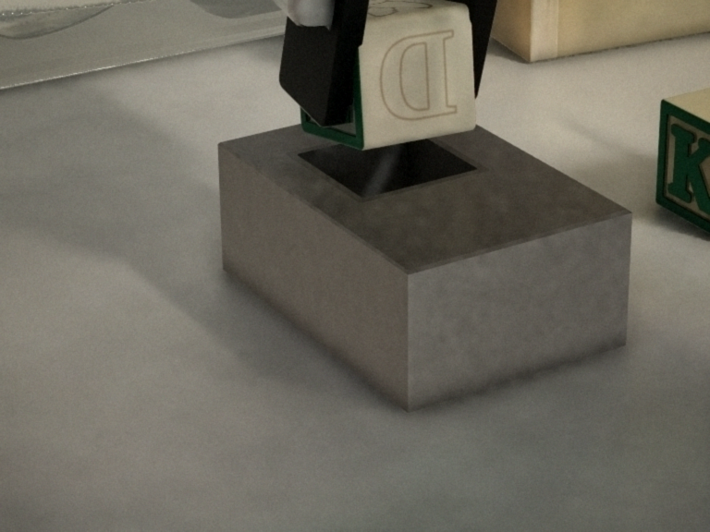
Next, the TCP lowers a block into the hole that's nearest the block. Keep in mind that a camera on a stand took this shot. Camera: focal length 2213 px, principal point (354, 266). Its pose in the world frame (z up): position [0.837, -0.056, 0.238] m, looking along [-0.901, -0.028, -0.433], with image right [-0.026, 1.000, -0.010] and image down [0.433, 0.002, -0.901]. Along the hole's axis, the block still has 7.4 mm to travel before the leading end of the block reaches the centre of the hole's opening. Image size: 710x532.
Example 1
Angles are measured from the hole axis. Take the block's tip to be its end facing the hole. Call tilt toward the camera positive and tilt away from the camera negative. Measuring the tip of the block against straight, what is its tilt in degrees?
+10°

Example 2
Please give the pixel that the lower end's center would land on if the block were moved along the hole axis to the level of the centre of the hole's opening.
(388, 160)

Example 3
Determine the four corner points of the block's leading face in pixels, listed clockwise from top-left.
(300, 131), (410, 112), (477, 130), (363, 152)

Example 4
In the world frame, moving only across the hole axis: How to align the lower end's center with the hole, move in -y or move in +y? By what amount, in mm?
0 mm

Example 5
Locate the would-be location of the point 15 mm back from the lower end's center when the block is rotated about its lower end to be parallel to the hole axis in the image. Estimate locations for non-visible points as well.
(387, 71)

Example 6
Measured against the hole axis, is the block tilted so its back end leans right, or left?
Left

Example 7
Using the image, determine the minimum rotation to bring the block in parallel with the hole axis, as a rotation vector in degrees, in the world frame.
[-3, 10, 0]

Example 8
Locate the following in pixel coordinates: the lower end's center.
(388, 131)

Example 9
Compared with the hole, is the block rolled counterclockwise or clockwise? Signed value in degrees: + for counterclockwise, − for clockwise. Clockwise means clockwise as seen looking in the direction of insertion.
-1

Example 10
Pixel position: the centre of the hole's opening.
(386, 161)

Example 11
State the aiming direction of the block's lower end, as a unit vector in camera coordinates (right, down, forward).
[0.06, 0.96, 0.27]

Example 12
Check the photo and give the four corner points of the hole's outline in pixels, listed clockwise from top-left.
(296, 154), (408, 127), (478, 169), (363, 198)

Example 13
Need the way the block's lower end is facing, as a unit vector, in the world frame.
[0.17, 0.05, -0.98]

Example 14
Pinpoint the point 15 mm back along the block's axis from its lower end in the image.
(384, 68)

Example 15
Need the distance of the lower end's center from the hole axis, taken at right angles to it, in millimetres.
1 mm

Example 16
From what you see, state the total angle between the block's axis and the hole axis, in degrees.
10°
